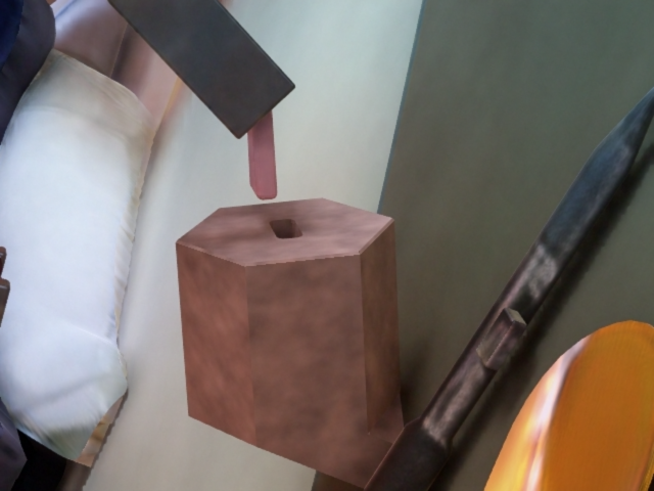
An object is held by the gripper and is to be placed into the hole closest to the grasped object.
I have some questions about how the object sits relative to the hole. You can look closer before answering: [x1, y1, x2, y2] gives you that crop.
[170, 140, 350, 320]
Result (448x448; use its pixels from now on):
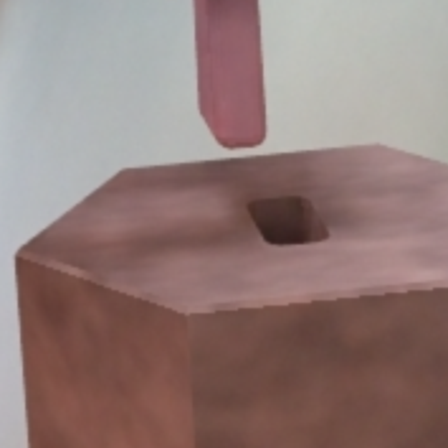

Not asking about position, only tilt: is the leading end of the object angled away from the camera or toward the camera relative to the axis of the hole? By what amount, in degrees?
toward, 1°

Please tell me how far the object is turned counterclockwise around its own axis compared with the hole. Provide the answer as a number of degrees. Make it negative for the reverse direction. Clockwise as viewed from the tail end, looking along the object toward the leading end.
0

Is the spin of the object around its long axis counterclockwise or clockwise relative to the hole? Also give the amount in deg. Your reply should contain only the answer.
0°

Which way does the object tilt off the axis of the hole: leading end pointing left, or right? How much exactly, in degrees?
0°

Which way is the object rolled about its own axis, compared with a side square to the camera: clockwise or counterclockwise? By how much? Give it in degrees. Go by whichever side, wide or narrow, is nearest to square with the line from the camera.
counterclockwise, 8°

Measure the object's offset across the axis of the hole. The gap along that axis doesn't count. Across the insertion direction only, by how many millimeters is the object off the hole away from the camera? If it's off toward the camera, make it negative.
+10.3 mm

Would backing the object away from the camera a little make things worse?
Yes

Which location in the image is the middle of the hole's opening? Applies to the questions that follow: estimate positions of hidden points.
(287, 220)

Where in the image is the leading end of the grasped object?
(233, 133)

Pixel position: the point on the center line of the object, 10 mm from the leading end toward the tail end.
(227, 30)

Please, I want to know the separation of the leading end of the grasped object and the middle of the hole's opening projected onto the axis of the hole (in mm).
5.6 mm

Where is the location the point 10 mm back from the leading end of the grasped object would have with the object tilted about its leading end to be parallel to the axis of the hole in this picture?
(227, 31)

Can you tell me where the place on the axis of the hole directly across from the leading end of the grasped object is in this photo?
(284, 162)

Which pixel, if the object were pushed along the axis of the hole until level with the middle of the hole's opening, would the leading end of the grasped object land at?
(236, 190)
